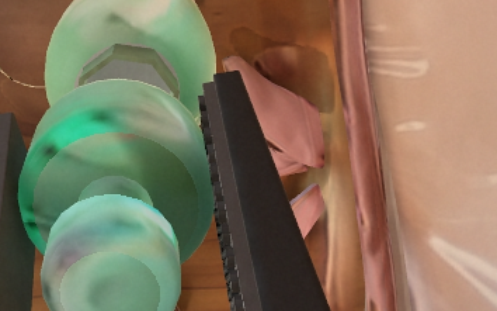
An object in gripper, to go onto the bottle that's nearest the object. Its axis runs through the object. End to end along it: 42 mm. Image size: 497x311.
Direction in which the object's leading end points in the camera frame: [0.08, -0.42, 0.91]
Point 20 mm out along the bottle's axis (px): [122, 127]
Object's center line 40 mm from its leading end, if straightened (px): [104, 262]
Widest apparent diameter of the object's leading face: 177 px
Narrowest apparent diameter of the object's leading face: 160 px
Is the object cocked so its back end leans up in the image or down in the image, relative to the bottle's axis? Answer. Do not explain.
Down
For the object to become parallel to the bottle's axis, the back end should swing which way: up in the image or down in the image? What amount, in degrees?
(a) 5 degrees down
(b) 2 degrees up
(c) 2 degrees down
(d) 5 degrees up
d
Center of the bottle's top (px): [125, 105]
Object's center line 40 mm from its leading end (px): [110, 285]
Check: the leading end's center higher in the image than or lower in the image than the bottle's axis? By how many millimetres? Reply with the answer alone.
Higher, 3.3 mm
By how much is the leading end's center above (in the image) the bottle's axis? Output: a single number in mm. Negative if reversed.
3.3
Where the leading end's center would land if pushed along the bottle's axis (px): [126, 93]
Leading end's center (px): [117, 162]
